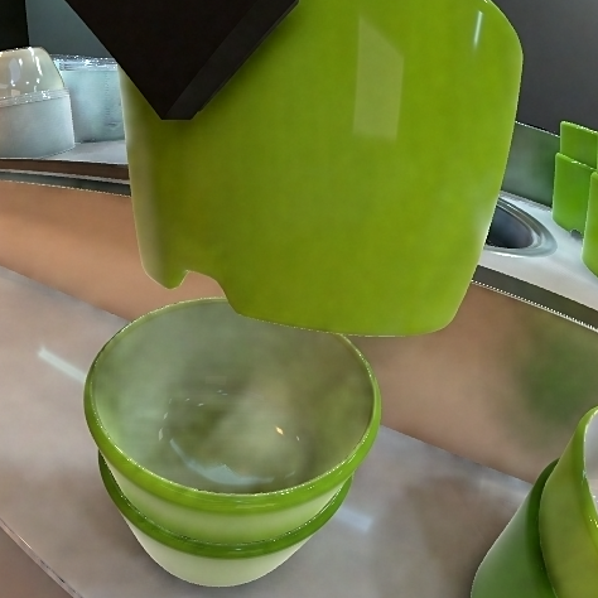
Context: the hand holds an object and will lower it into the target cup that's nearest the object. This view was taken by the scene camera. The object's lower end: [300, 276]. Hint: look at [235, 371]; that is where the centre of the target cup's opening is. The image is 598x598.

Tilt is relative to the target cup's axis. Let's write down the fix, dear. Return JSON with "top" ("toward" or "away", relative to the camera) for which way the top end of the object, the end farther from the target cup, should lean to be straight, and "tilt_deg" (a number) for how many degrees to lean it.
{"top": "toward", "tilt_deg": 14}

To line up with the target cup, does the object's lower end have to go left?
yes

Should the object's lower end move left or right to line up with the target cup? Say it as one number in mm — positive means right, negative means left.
-17.5

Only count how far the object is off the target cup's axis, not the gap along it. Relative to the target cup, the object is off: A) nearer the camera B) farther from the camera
A

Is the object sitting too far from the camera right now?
No

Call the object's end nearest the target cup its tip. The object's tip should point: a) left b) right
b

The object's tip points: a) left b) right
a
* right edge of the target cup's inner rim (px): [372, 386]
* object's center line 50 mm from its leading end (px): [316, 101]
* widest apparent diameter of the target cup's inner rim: 281 px
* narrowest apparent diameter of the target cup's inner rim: 194 px
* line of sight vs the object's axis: 78 degrees
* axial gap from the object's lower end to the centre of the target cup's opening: 43.7 mm
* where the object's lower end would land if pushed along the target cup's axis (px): [282, 388]
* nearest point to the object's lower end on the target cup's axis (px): [242, 261]
